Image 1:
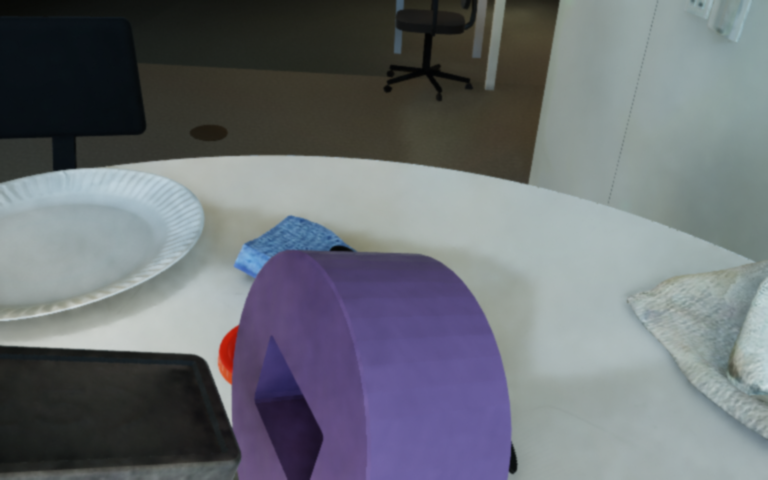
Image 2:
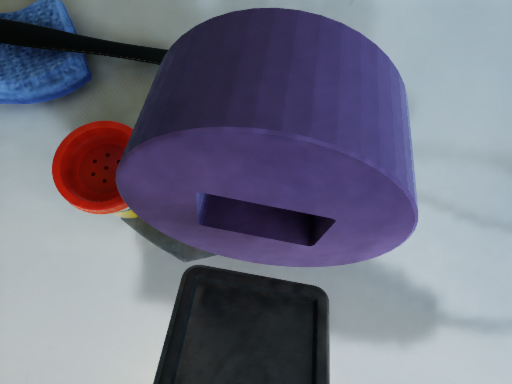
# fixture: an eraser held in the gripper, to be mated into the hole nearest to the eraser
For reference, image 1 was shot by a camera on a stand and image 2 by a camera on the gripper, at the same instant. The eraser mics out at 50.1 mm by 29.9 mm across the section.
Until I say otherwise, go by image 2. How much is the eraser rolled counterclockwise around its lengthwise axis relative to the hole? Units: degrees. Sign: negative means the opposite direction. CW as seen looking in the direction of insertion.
0.0
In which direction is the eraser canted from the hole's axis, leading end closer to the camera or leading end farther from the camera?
Farther
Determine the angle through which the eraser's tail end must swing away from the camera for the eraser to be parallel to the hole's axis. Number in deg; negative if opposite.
7.3
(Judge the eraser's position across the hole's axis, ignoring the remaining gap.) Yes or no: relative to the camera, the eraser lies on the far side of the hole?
Yes
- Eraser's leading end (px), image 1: [210, 438]
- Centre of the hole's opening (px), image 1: [284, 415]
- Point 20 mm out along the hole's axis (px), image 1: [226, 422]
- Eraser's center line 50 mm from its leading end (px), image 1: [36, 444]
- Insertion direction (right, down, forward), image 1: [0.85, 0.04, 0.52]
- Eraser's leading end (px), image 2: [252, 288]
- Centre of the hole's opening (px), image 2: [260, 222]
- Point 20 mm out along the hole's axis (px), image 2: [253, 271]
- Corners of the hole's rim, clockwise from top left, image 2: [196, 191], [337, 219], [312, 247], [197, 224]
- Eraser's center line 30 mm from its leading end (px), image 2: [240, 378]
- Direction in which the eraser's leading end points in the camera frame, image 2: [0.13, -0.80, 0.59]
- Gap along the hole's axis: 25 mm
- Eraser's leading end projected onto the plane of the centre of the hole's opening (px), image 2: [261, 227]
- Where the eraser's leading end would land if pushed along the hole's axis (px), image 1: [282, 429]
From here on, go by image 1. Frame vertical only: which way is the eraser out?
Toward the bottom
